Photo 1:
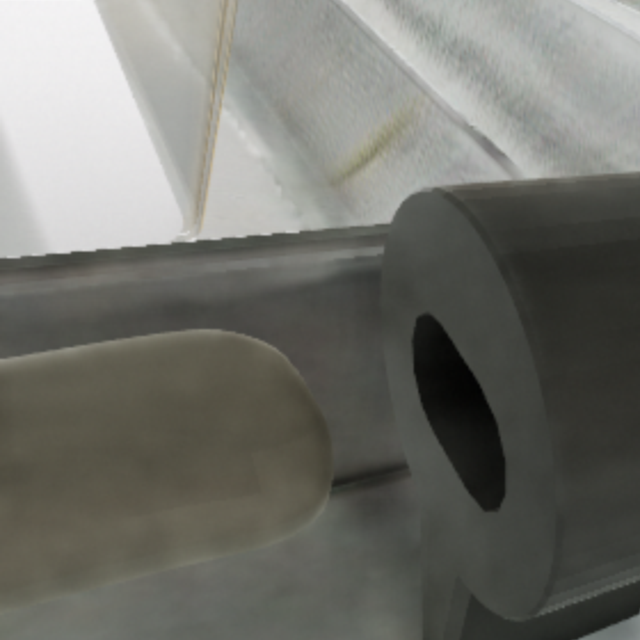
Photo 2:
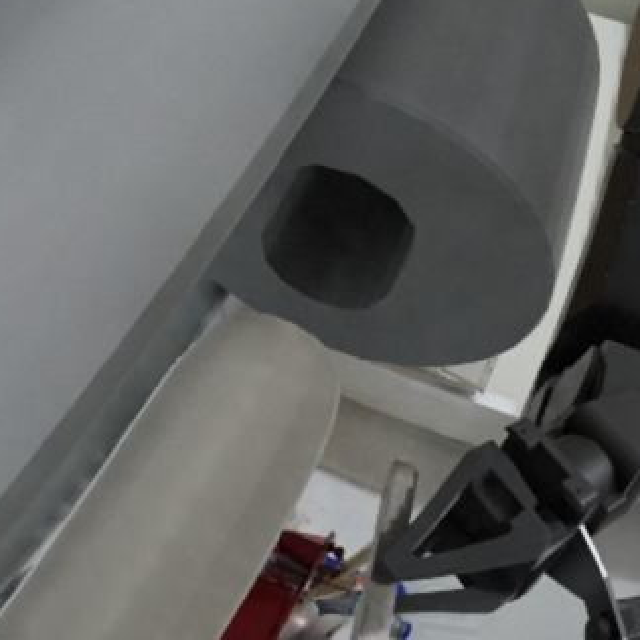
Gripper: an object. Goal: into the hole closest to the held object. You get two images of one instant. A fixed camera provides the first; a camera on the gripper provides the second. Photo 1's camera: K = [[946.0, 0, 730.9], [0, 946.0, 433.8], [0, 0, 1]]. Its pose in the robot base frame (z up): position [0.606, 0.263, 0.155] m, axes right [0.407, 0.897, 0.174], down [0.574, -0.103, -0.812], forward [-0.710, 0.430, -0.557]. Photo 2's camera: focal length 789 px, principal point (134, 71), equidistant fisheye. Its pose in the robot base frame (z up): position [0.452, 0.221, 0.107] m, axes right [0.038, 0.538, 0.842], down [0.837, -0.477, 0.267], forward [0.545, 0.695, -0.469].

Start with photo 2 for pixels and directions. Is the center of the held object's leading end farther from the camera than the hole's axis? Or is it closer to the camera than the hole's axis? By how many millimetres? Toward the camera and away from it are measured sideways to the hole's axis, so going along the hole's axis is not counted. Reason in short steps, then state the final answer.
Photo 2: leading end at (285, 347), hole at (332, 245)
Photo 1: leading end at (313, 417), hole at (455, 411)
Let g be the gap along the axis, d the offset away from photo 2's camera, and s the offset to the right in photo 2
s ≈ 0.6 mm
In photo 2 it looks 11.0 mm out along the axis: 0.85 g + 0.53 d = 11.0
In photo 1 it looks 14.3 mm out along the axis: 0.95 g - 0.21 d - 0.24 s = 14.3
Solving: g = 14.6 mm, d = -2.7 mm
So: Closer, 2.7 mm
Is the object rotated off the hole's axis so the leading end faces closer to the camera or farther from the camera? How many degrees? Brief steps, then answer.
Leading end at (285, 347)
20 mm back along its center line: (182, 522)
If it were straight, that would be at (184, 521)
The difference has a component of 1.6 px farther from the camera
At about 1.84 px/mm, that's 1.6 / 1.84 = 0.9 mm
Its tail end leans asin(0.9 / 20) = 3° that way, so its leading end points closer to the camera
So: Closer, 3 degrees
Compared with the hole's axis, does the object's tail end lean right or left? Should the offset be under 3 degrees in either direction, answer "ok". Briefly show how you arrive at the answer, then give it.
Leading end at (285, 347)
20 mm back along its center line: (182, 522)
If it were straight, that would be at (184, 521)
The difference has a component of 1.5 px left
At about 11.07 px/mm, that's 1.5 / 11.07 = 0.1 mm
Its tail end leans asin(0.1 / 20) = 0° that way
So: ok
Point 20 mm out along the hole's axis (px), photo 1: (268, 451)
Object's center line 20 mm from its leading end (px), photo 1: (95, 469)
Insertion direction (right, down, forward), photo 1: [0.80, -0.22, 0.56]
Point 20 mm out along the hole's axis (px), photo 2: (250, 396)
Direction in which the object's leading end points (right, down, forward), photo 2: [0.53, -0.66, 0.54]
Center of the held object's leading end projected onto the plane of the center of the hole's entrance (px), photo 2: (343, 235)
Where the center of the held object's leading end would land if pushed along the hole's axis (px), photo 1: (447, 391)
